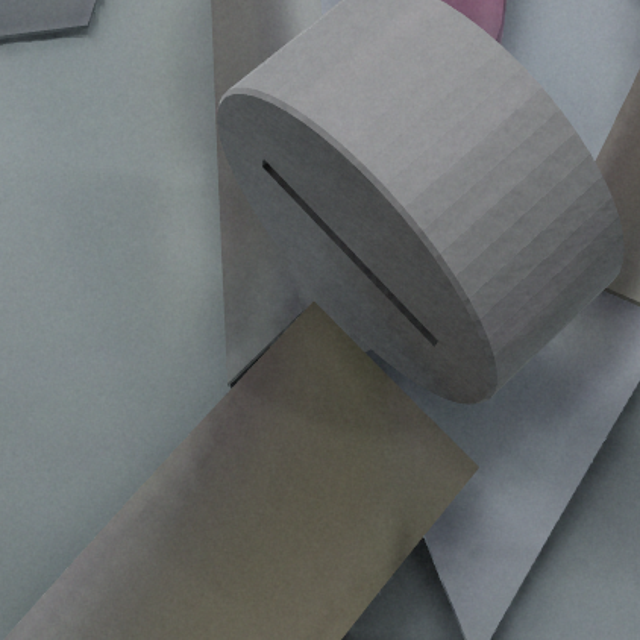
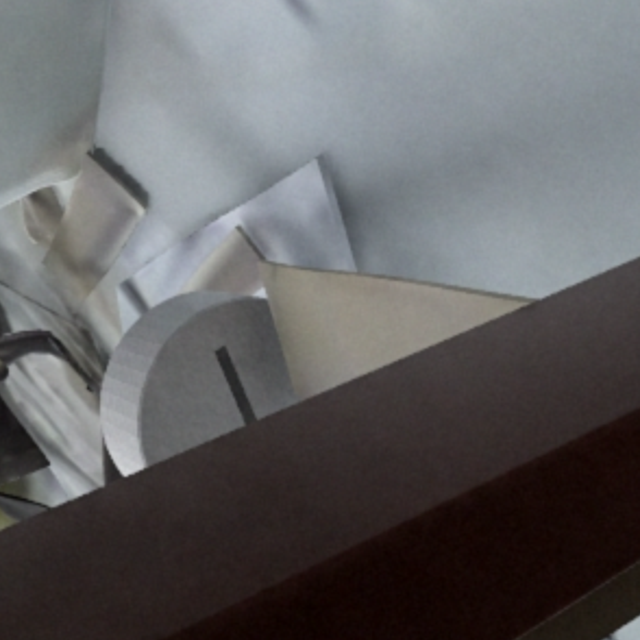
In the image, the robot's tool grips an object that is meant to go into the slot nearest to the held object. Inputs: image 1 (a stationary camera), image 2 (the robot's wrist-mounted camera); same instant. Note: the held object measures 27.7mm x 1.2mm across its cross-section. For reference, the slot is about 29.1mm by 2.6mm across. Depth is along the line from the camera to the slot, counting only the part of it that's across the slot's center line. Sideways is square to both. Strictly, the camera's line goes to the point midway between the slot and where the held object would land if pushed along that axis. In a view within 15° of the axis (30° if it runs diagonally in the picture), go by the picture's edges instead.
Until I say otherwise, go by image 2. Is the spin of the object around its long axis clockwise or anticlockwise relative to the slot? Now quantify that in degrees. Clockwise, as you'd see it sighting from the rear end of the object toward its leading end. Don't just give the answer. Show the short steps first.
Across its leading end, its midline runs from [258, 260] to [297, 391]
Matched to the slot, that would run from [248, 263] to [306, 387]
So it's rolled about 8° clockwise
Answer: 8° clockwise

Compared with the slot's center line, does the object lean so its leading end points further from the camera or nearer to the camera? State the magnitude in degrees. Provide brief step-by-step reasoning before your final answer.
If it were straight, the object would be seen about 29° from end-on
It's seen about 13° from end-on
Its rear end leans 29 - 13 = 16° nearer to the camera, so its leading end points further from the camera
Answer: 16° further

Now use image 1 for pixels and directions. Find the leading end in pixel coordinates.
[396, 382]

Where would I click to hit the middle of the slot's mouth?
[348, 251]

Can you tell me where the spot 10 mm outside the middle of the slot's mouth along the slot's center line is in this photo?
[283, 308]

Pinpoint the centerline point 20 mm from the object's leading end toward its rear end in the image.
[296, 504]

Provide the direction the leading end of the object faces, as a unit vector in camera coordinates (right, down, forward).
[0.56, -0.56, 0.61]

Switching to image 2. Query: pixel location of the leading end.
[277, 326]

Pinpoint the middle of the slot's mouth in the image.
[247, 413]

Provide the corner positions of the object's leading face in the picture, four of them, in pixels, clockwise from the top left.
[255, 261], [261, 259], [300, 390], [294, 392]

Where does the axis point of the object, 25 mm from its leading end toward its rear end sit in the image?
[308, 336]

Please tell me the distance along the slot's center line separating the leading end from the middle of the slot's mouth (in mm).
3.1

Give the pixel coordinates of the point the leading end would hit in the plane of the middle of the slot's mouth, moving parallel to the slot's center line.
[270, 324]

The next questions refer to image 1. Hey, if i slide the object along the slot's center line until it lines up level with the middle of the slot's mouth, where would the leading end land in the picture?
[415, 365]
